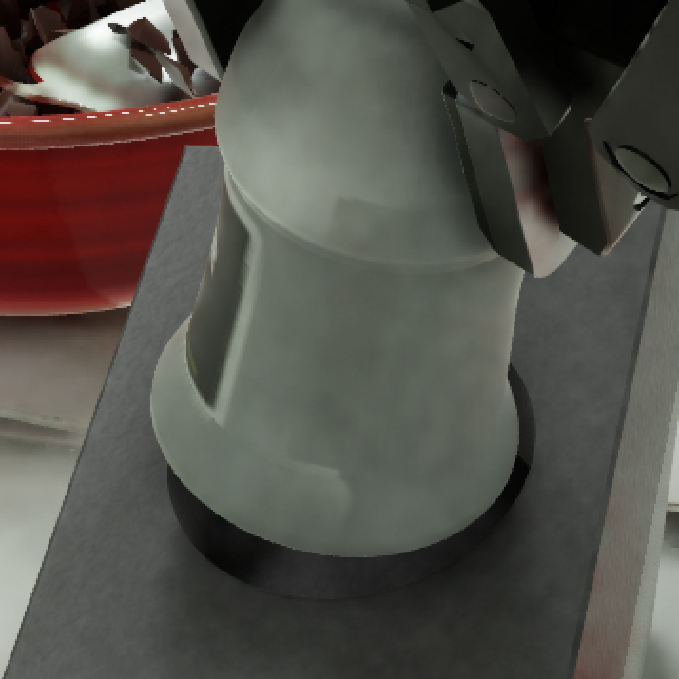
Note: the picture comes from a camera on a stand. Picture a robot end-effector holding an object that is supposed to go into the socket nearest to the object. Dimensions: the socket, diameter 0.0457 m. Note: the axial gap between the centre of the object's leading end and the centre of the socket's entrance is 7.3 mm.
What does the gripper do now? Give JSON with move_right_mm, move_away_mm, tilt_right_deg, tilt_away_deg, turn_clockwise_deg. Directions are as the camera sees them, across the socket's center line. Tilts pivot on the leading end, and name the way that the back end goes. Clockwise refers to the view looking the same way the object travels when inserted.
{"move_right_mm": 1.0, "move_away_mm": 1.7, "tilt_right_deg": -19, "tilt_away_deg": 0, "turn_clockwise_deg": 0}
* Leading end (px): x=333, y=422
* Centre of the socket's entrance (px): x=349, y=447
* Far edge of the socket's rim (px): x=312, y=317
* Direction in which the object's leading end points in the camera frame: [-0.10, 0.67, 0.73]
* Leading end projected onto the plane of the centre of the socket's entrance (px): x=343, y=459
